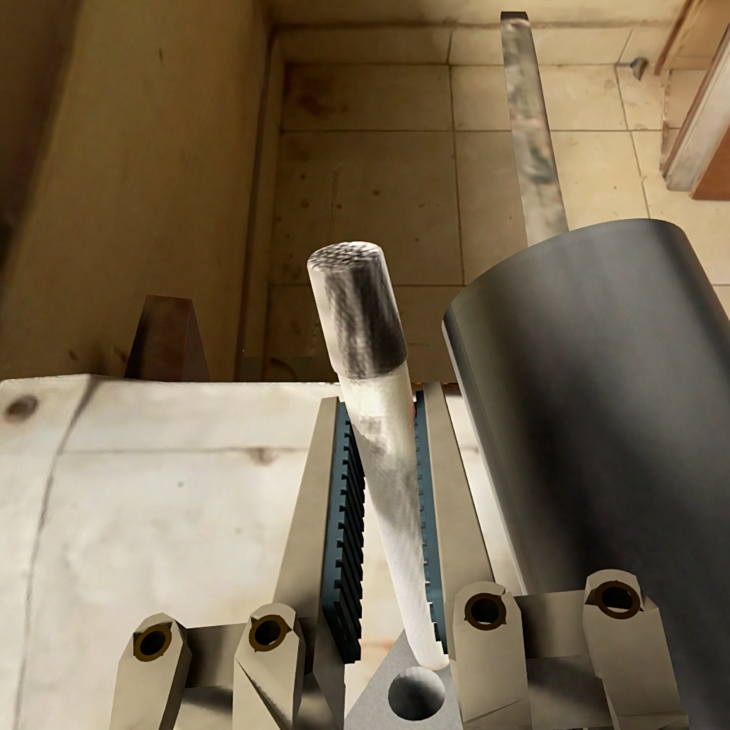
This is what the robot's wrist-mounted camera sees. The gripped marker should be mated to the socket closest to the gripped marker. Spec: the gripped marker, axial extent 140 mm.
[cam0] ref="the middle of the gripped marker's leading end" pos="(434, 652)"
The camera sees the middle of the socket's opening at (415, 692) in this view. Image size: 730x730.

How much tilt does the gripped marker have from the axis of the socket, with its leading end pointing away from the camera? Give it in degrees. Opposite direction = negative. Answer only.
+9.5

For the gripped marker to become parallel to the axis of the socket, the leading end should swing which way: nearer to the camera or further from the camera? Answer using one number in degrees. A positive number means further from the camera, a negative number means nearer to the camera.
-9.5

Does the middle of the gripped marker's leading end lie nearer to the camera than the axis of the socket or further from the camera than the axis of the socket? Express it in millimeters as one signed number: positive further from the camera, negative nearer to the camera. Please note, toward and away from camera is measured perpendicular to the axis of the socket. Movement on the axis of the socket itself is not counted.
+10

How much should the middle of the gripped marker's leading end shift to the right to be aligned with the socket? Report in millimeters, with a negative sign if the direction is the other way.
-8

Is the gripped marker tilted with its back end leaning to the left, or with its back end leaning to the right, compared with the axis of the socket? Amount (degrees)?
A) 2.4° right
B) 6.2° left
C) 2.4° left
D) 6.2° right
C

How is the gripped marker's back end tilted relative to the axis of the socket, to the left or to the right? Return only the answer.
left
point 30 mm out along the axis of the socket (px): (402, 621)
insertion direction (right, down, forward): [0.16, 0.90, 0.40]
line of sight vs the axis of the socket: 38.0°
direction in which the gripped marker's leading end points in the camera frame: [0.19, 0.82, 0.54]
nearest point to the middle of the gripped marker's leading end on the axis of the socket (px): (414, 684)
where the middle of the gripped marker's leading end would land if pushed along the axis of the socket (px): (435, 660)
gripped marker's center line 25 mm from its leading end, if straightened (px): (425, 593)
